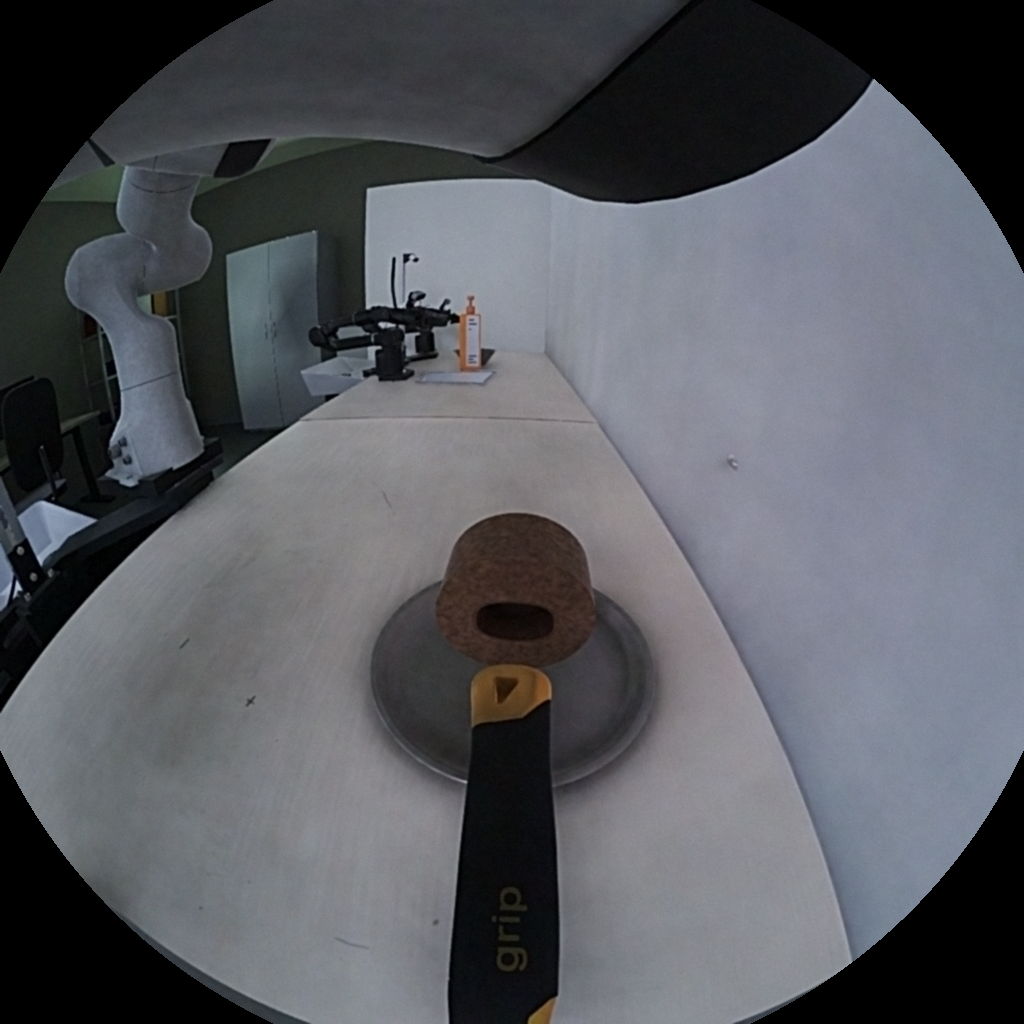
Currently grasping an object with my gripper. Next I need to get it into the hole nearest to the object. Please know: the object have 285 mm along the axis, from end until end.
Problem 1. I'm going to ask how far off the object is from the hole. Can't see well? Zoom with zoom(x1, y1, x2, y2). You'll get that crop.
zoom(250, 450, 740, 940)
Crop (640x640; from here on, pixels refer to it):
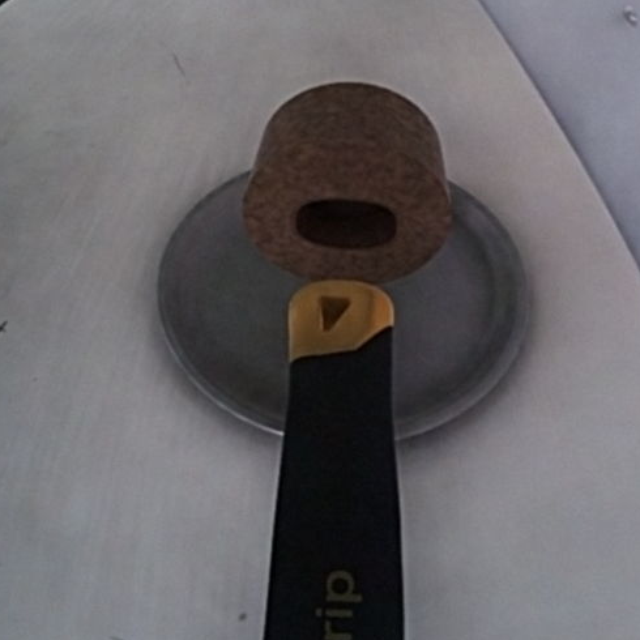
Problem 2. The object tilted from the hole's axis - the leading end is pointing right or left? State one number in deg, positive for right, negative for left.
-1.4
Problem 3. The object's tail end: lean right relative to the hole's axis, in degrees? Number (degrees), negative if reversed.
1.4
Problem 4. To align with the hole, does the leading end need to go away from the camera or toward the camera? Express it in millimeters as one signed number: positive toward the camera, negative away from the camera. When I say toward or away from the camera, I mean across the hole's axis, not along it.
8
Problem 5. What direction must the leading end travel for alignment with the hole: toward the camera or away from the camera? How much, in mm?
toward, 8 mm
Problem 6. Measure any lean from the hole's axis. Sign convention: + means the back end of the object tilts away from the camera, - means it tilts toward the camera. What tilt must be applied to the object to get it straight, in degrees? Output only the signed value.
+5.9
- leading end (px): [341, 295]
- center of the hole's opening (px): [346, 225]
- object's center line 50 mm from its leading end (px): [336, 412]
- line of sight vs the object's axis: 47.9 deg
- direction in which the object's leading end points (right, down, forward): [0.03, -0.40, 0.92]
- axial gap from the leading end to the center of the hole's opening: 29 mm
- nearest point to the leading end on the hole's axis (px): [342, 282]
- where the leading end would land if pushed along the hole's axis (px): [345, 238]
